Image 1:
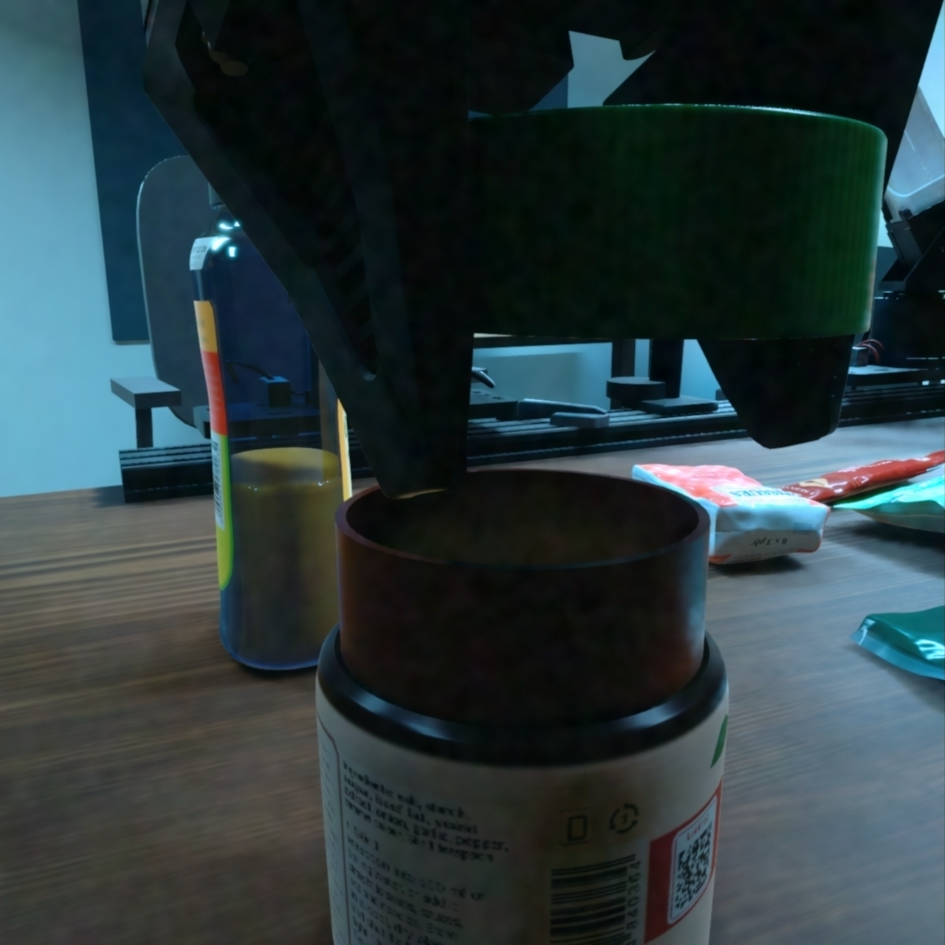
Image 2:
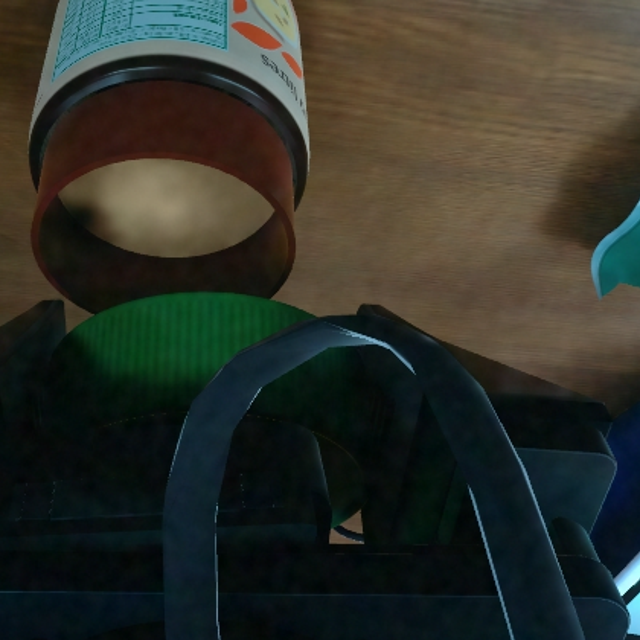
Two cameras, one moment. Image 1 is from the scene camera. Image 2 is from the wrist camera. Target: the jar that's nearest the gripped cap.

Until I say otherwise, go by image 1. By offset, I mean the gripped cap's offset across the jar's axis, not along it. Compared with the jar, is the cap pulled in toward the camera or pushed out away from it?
Pulled in
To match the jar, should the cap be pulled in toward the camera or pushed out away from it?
Pushed out
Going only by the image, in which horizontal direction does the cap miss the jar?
Rightward
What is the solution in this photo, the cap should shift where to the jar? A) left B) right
A
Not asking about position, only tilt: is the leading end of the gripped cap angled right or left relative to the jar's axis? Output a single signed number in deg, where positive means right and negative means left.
-1
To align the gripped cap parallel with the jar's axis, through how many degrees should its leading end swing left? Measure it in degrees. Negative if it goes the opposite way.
-1
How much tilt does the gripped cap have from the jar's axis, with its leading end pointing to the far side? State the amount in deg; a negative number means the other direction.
0
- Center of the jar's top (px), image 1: [519, 507]
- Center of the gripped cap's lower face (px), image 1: [617, 323]
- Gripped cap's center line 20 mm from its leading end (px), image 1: [624, 181]
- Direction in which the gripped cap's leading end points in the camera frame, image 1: [-0.01, 0.97, 0.23]
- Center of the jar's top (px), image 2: [163, 252]
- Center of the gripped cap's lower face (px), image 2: [206, 388]
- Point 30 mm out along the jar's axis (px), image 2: [156, 363]
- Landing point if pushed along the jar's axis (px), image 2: [209, 283]
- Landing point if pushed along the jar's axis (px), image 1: [611, 513]
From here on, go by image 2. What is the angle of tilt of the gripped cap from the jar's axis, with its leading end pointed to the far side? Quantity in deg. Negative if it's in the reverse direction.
-1
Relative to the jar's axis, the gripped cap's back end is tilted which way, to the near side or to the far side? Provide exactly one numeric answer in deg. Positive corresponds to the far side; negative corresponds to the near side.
1
